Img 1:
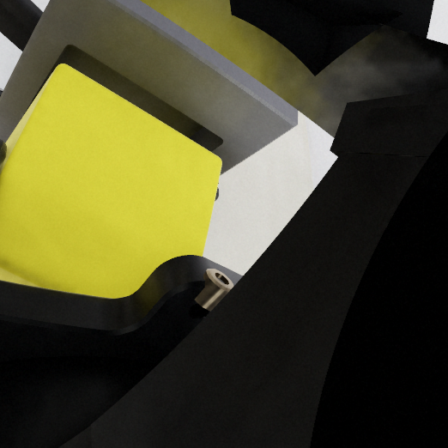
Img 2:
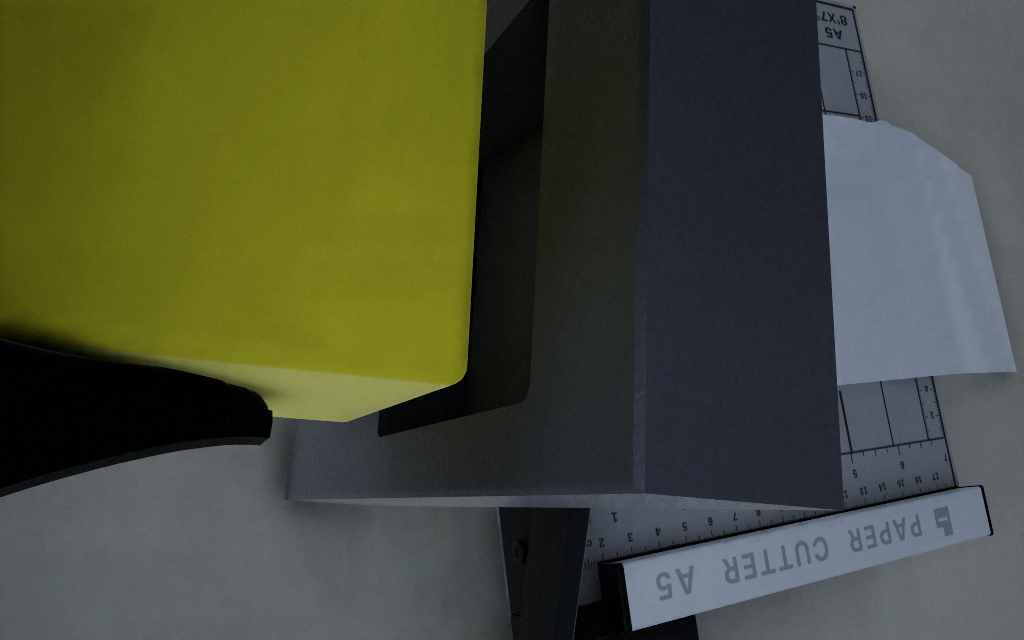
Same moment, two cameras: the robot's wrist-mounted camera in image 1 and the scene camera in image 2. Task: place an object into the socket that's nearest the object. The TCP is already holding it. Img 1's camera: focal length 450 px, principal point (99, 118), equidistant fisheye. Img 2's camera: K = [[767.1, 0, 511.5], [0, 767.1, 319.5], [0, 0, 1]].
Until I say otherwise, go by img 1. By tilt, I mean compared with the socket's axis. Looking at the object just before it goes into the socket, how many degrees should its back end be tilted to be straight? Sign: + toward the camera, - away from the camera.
+3°
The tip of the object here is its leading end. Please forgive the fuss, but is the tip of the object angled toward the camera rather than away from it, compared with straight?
Yes
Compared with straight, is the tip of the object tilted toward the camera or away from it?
The tip is tilted 3° toward the camera.
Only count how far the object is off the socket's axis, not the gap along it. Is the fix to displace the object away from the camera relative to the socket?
Yes
